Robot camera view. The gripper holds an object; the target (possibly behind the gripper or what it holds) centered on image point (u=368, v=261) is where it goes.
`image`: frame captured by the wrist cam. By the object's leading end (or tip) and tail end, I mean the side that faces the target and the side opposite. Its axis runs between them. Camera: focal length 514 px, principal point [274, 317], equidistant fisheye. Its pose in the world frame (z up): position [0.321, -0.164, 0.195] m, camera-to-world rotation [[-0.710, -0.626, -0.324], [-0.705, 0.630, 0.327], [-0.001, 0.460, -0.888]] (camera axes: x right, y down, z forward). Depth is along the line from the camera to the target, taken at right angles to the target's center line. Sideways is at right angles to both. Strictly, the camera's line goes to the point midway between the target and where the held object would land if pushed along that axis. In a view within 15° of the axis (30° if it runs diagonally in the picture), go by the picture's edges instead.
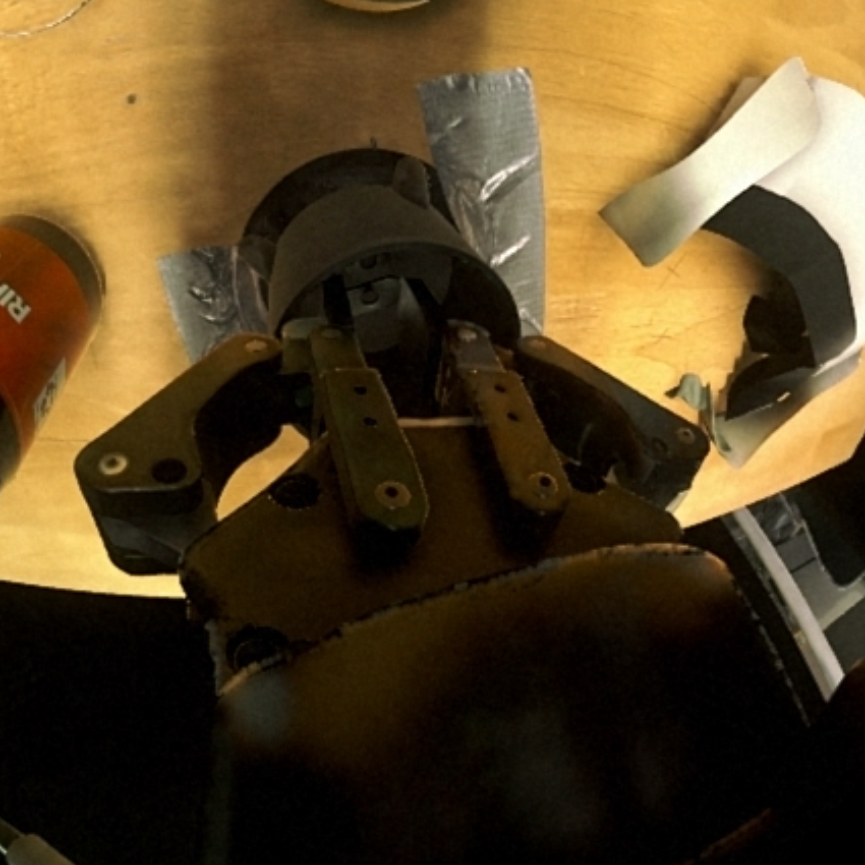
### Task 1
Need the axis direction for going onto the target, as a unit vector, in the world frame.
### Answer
[0.00, 0.00, -1.00]

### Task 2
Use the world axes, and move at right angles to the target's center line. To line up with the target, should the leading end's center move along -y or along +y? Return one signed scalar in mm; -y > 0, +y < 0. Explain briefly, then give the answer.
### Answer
Move right ≈ 4.5 mm, along [-0.34, -0.94, 0.00]
Move to the far side ≈ 3.2 mm, along [-0.94, 0.34, 0.00]
y: 4.5 × -0.94 + 3.2 × 0.34 = -3.1 mm
Answer: +3.1

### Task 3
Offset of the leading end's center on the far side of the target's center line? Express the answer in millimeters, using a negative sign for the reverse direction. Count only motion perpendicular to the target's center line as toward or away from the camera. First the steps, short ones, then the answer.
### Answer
Leading end at [368, 294], target at [368, 261]
Gap along the axis ≈ 33.5 mm
Pushed straight on, it lands at [354, 258]
Its miss has a component of 7.5 px to the near side
Scale that way ≈ 2.34 px/mm
Offset = 7.5 / 2.34 = 3.2 mm
Answer: -3.2

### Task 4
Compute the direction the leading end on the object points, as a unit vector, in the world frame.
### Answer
[0.01, -0.02, -1.00]

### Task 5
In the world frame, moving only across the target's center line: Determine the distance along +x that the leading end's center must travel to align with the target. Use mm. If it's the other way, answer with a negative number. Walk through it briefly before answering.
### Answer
Move right ≈ 4.5 mm, along [-0.34, -0.94, 0.00]
Move to the far side ≈ 3.2 mm, along [-0.94, 0.34, 0.00]
x: 4.5 × -0.34 + 3.2 × -0.94 = -4.5 mm
Answer: -4.5

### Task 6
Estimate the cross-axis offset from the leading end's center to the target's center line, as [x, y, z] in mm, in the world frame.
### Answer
[-4.6, -3.2, 0.0]

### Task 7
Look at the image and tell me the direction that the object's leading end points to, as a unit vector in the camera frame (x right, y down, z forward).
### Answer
[0.01, -0.48, 0.88]
